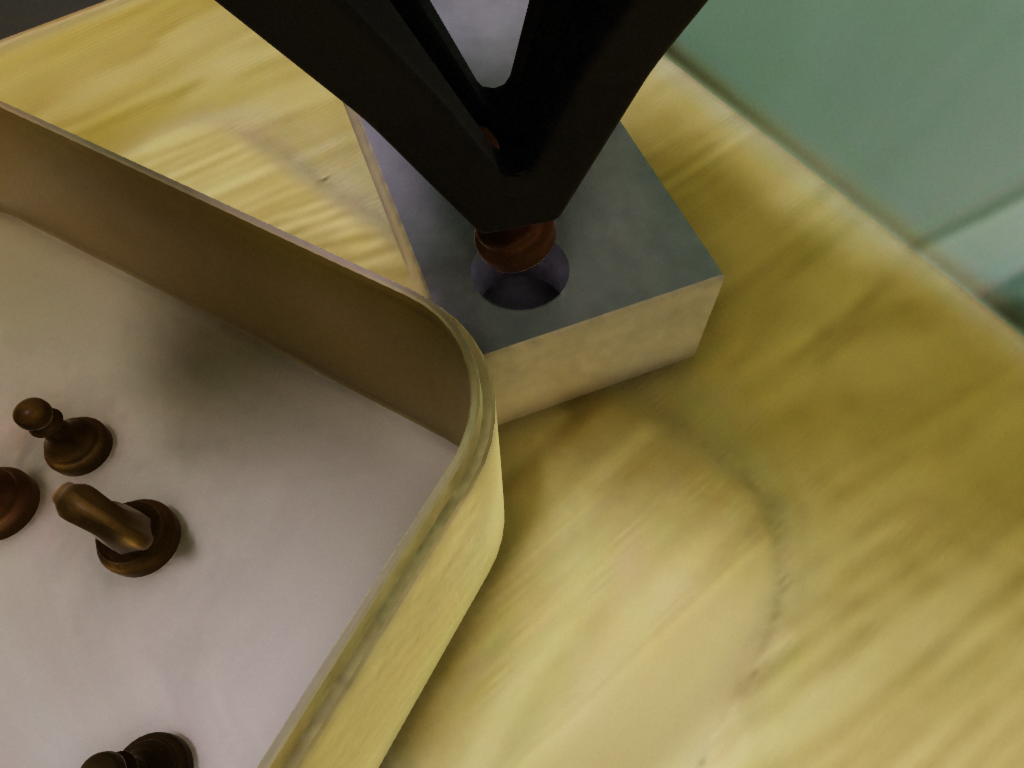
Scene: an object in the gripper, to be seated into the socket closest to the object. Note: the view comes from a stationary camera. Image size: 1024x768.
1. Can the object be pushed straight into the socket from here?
Not yet. Swing the object's back end 18.6° to the right and 2.6° away from the viewer, pivoting on its leading end. Then push it straight in.
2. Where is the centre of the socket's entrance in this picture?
(520, 269)
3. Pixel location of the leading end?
(518, 239)
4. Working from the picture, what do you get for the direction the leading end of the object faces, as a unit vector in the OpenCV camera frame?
[0.35, 0.41, 0.84]
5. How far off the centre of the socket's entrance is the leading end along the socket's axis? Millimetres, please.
8.0 mm
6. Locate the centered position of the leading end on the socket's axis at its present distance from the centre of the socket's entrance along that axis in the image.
(519, 242)
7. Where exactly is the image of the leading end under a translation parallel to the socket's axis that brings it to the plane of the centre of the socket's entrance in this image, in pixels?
(519, 266)
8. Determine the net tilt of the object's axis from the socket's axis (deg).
18.8°
